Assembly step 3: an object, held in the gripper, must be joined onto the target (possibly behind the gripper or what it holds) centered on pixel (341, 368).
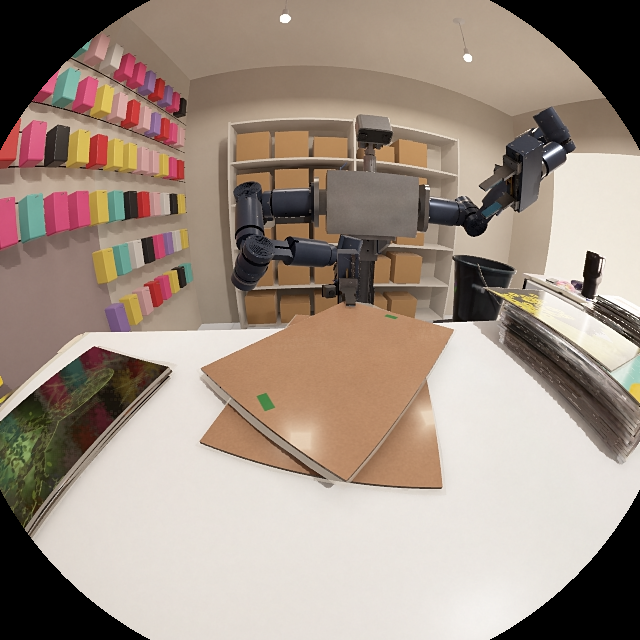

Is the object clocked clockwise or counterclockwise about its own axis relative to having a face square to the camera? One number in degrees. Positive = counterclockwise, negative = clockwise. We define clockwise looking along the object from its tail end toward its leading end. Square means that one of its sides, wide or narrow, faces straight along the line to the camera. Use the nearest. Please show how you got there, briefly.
Across its leading end, its midline runs from (291, 327) to (427, 379)
Square to the camera, that would run from (268, 345) to (429, 352)
So it's rolled about 33° clockwise
Answer: -33

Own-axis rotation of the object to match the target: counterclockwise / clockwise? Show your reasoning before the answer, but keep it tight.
Across its leading end, its midline runs from (291, 327) to (427, 379)
Matched to the target, that would run from (271, 341) to (431, 356)
So it's rolled about 27° clockwise
Answer: Counterclockwise

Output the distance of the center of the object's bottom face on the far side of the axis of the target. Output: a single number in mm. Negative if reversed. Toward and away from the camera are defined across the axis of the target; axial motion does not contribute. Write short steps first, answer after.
Leading end at (349, 349), target at (341, 368)
Gap along the axis ≈ 11.7 mm
Pushed straight on, it lands at (348, 357)
Its miss has a component of 11.3 px away from the camera
Scale that way ≈ 0.46 px/mm
Offset = 11.3 / 0.46 = 24.6 mm
Answer: 24.6

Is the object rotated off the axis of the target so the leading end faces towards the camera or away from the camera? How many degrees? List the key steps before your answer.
If it were straight, the object would be seen about 59° from end-on
It's seen about 59° from end-on
Its tail end leans 59 - 59 = 0°
Answer: 0°

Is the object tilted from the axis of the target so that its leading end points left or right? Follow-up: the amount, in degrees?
Right, 1°

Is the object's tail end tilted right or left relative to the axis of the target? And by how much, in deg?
Left, 1°

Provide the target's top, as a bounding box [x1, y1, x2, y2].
[198, 314, 443, 487]
